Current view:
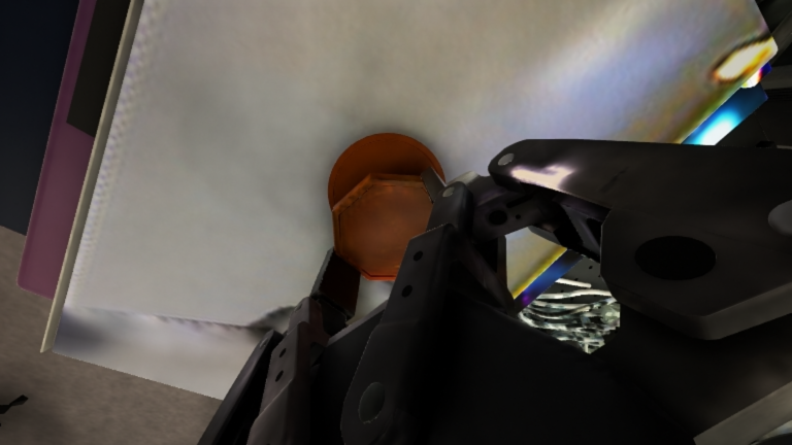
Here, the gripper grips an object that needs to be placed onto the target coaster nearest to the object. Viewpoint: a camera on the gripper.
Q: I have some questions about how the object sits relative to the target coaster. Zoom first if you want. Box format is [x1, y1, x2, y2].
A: [210, 100, 510, 400]
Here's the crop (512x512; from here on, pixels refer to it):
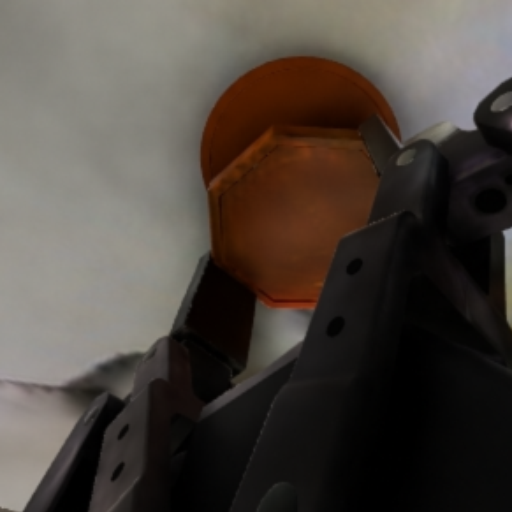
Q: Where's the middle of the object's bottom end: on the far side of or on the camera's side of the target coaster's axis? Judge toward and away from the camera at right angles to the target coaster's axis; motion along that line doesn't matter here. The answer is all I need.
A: Far side
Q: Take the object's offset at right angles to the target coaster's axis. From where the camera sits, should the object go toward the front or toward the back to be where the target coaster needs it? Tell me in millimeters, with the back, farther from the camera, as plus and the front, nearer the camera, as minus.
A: -17.1 mm
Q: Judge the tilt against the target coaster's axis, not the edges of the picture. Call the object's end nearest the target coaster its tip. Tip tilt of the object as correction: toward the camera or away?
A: As correction, the tip should be tilted 7° away from the camera.
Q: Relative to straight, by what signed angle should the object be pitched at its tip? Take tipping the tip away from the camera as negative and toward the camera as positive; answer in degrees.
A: -7°
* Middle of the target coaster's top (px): [302, 164]
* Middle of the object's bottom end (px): [311, 221]
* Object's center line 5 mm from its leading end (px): [312, 230]
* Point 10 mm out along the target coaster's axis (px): [303, 173]
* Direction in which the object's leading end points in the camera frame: [-0.08, -0.50, 0.86]
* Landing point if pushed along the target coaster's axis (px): [309, 211]
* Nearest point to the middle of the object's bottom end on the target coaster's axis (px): [303, 172]
